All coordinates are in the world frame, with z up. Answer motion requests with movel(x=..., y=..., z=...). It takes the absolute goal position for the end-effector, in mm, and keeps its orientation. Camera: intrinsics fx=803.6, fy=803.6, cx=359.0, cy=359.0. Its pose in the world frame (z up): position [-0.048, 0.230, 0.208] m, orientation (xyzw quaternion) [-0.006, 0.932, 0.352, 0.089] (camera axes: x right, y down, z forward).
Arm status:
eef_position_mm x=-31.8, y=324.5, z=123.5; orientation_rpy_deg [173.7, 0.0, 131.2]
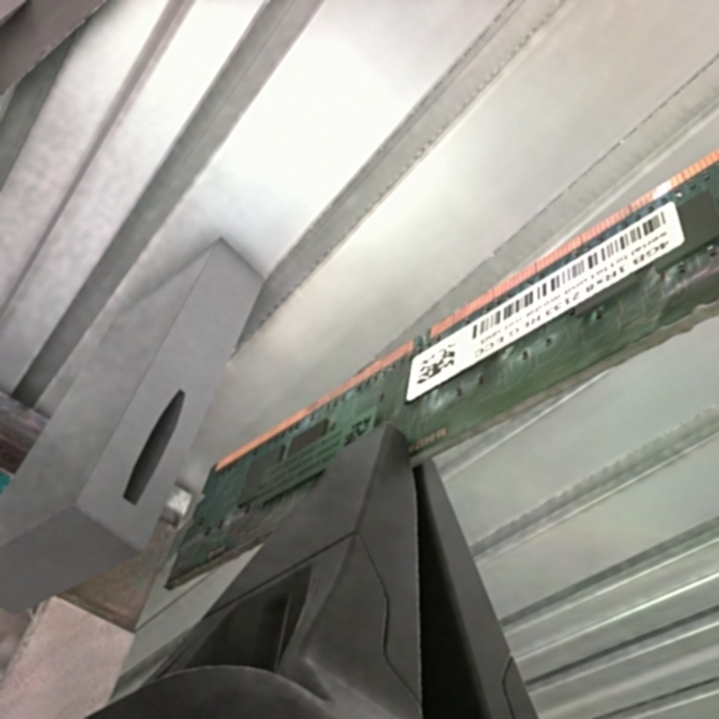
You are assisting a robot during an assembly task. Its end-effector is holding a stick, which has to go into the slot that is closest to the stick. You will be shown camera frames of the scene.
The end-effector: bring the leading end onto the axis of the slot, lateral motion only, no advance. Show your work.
Now at x=-31.8, y=324.5, z=123.5
Move by x=8.2, y=-10.1, z=-14.2
x: -31.8 + 8.2 = -23.6
y: 324.5 - 10.1 = 314.4
z: 123.5 - 14.2 = 109.3
Answer: movel(x=-23.6, y=314.4, z=109.3)
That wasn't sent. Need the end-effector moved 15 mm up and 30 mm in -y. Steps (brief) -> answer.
Now at x=-31.8, y=324.5, z=123.5
Move by x=0.0, y=-30.0, z=15.0
x: -31.8 + 0.0 = -31.8
y: 324.5 - 30.0 = 294.5
z: 123.5 + 15.0 = 138.5
Answer: movel(x=-31.8, y=294.5, z=138.5)
